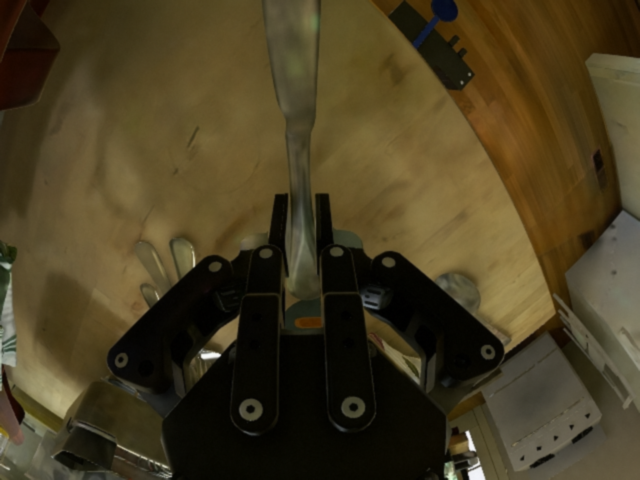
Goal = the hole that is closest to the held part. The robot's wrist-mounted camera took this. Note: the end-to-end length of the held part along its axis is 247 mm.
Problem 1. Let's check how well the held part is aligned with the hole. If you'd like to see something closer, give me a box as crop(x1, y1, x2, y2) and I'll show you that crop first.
crop(210, 180, 400, 370)
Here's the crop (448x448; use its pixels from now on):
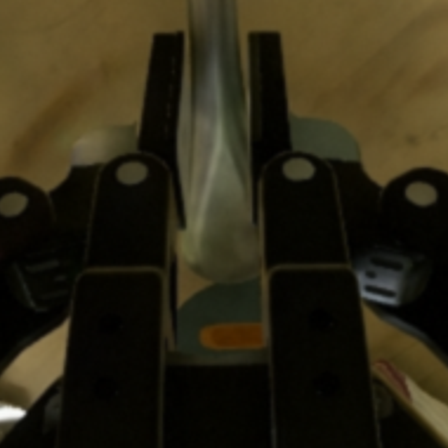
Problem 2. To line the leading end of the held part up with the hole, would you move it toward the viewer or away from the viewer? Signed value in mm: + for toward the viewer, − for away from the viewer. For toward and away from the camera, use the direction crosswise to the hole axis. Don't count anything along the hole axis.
10.9
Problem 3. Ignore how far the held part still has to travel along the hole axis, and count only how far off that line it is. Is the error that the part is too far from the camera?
Yes
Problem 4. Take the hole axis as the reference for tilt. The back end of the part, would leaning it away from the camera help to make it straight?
Yes
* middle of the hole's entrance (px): (259, 334)
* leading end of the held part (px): (230, 280)
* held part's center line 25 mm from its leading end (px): (226, 224)
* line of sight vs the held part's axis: 37 deg
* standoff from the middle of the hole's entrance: 12.2 mm
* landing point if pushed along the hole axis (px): (232, 310)
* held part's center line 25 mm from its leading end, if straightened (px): (227, 211)
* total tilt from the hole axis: 12 deg
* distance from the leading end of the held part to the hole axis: 13.4 mm
